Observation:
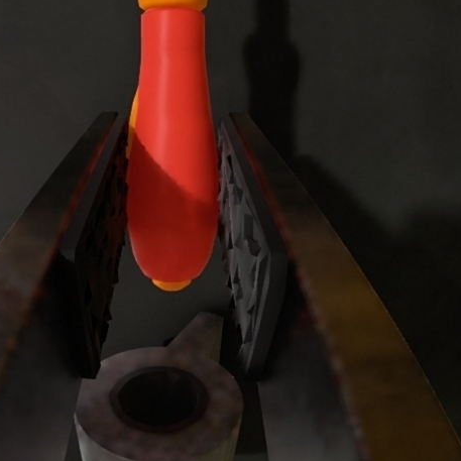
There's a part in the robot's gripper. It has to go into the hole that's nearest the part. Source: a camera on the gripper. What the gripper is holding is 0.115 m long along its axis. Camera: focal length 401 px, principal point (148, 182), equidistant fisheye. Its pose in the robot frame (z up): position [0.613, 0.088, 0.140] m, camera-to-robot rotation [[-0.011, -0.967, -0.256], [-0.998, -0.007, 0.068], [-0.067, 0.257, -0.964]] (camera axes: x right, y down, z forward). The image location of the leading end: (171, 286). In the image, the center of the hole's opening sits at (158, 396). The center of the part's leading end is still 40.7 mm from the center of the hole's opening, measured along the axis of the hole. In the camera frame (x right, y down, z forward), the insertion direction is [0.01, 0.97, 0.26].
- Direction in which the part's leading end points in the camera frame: [0.01, 0.97, 0.25]
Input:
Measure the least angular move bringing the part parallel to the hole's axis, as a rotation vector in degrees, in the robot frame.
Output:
[0, 0, 0]
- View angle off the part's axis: 61 degrees
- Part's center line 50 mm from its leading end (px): (173, 71)
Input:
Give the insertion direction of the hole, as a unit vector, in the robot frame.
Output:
[-1.00, 0.00, 0.00]
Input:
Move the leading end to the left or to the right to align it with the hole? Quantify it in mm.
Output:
Left, 3 mm
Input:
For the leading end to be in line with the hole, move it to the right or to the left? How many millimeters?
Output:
Left, 3 mm
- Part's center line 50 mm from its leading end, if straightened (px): (172, 70)
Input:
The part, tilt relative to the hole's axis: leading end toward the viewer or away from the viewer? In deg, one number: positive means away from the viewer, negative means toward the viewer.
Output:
0
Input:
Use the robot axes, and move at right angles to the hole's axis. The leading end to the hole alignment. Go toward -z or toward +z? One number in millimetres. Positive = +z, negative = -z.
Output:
-3
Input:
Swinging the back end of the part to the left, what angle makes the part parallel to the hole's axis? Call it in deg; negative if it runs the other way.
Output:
0
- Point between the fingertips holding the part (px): (173, 162)
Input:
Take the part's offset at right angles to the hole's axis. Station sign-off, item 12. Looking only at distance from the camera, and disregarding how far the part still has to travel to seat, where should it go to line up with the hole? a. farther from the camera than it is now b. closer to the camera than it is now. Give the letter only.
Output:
a
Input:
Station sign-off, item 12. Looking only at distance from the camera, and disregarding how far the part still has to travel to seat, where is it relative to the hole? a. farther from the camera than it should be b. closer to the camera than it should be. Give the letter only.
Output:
b
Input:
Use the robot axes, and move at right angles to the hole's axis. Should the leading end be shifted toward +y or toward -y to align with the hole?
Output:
+y
